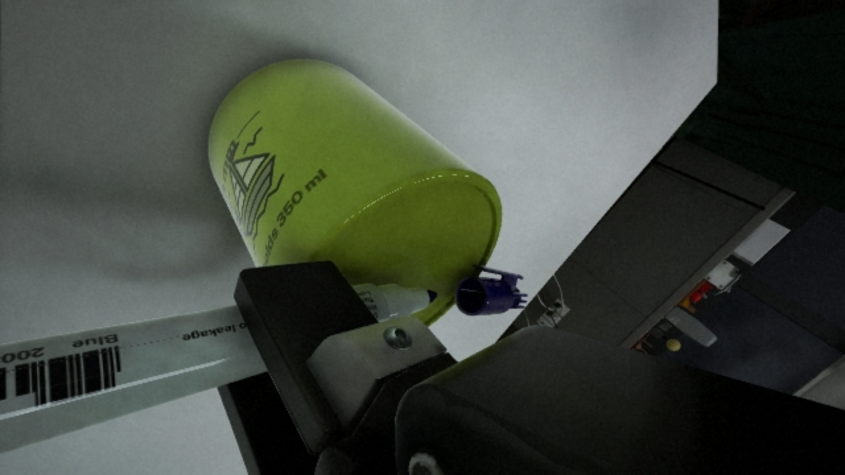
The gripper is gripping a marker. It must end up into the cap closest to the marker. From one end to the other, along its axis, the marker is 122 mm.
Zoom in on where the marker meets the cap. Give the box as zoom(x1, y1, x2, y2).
zoom(360, 230, 500, 370)
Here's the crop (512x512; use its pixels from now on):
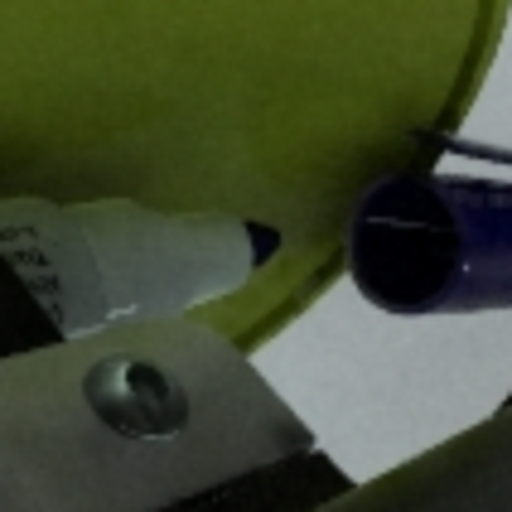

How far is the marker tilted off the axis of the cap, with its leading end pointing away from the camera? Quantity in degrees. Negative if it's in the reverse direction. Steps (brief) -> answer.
Leading end at (276, 238)
20 mm back along its center line: (119, 275)
If it were straight, that would be at (128, 234)
The difference has a component of 10.8 px away from the camera
At about 8.96 px/mm, that's 10.8 / 8.96 = 1.2 mm
Its tail end leans asin(1.2 / 20) = 3° that way, so its leading end points toward the camera
=> -3

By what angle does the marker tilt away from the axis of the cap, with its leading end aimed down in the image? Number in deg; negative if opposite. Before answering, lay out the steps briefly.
Leading end at (276, 238)
20 mm back along its center line: (119, 275)
If it were straight, that would be at (128, 234)
The difference has a component of 41.2 px down in the image
At about 12.5 px/mm, that's 41.2 / 12.5 = 3.3 mm
Its tail end leans asin(3.3 / 20) = 9° that way, so its leading end points up in the image
=> -9
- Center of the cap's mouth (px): (402, 242)
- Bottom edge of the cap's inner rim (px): (402, 305)
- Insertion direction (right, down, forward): [0.63, 0.14, 0.77]
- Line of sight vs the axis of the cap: 31°
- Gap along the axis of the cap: 23.0 mm
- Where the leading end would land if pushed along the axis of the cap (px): (405, 241)
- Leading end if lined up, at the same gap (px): (273, 238)
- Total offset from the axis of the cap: 0.3 mm
